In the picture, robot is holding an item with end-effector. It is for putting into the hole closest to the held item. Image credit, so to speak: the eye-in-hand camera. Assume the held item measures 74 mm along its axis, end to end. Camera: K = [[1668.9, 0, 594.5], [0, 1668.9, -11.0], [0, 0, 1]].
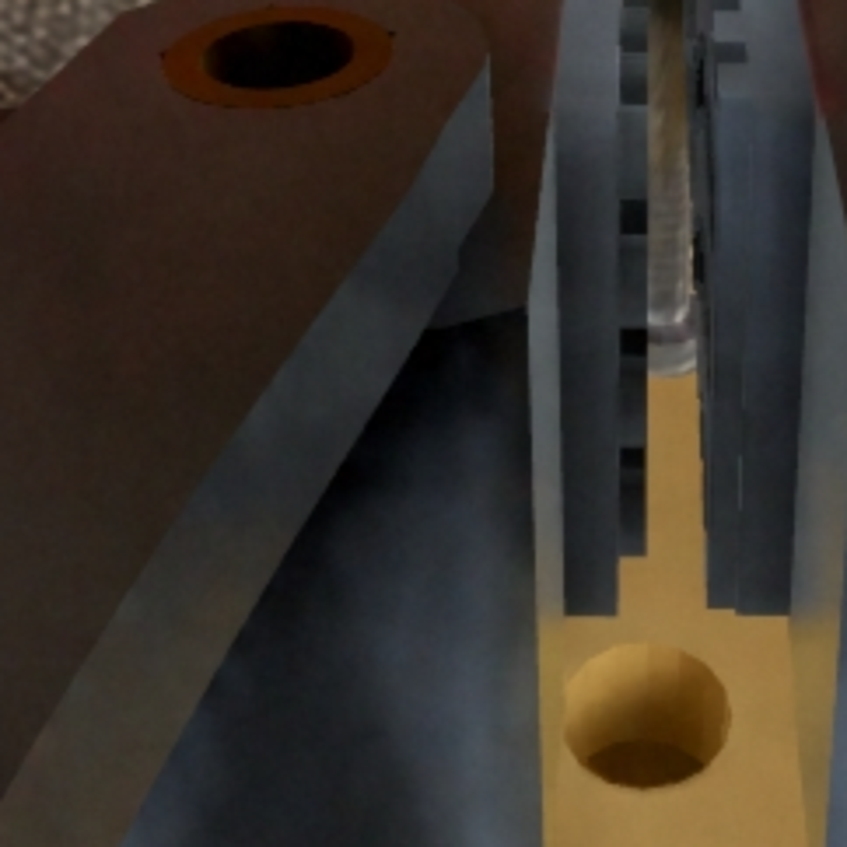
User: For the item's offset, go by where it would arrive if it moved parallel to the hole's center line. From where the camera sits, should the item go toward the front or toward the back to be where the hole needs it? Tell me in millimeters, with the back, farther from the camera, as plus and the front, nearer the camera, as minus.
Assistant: -8.4 mm

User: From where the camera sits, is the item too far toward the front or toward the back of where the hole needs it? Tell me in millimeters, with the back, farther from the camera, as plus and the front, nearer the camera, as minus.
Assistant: +8.4 mm

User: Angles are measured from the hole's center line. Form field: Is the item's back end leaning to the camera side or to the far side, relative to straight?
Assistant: The back end leans 7° to the far side.

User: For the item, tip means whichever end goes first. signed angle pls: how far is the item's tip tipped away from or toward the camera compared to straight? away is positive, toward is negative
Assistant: -7°
